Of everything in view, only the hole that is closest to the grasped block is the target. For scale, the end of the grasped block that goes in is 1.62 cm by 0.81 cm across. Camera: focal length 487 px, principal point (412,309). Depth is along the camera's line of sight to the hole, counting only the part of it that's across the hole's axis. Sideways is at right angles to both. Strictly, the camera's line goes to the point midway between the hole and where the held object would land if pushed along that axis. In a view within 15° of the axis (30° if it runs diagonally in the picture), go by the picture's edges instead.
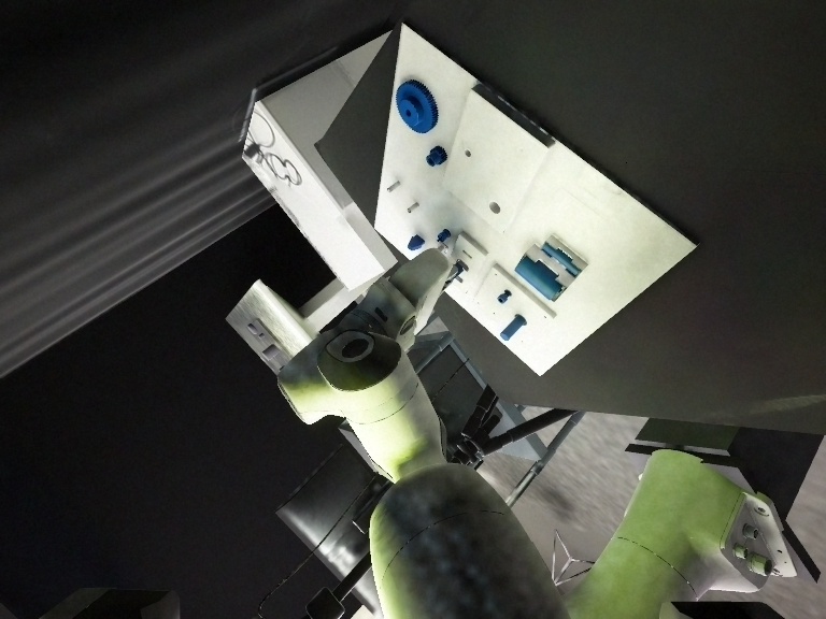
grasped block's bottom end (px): (459,267)
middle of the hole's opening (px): (462,265)
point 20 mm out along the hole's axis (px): (454,272)
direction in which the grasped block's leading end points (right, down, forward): [0.71, -0.56, 0.42]
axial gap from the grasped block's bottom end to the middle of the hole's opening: 6.0 mm
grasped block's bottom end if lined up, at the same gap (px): (460,267)
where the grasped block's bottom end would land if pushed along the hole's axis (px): (462,265)
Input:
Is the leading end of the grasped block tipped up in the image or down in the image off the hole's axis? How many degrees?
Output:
Can't tell exactly from this view: probably between 17° up and 10° down. I'd look again from closer, or from another side.
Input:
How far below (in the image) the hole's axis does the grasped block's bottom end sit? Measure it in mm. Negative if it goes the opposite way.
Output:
-0.4
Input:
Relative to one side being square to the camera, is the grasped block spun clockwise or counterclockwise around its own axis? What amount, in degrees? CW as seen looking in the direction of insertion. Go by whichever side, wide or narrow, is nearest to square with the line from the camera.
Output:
Can't tell exactly from this view: probably between 31° clockwise and 12° counterclockwise. I'd look again from closer, or from another side.
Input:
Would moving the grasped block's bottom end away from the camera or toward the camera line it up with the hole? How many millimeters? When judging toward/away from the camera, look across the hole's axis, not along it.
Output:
Can't tell exactly from this view: somewhere between 7.0 mm toward and 6.0 mm away. A closer look or another angle would help.
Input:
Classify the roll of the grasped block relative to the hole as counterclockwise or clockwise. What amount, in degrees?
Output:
Unclear from this view: somewhere between 49° clockwise and 6° clockwise. I'd look again from closer, or from another side.
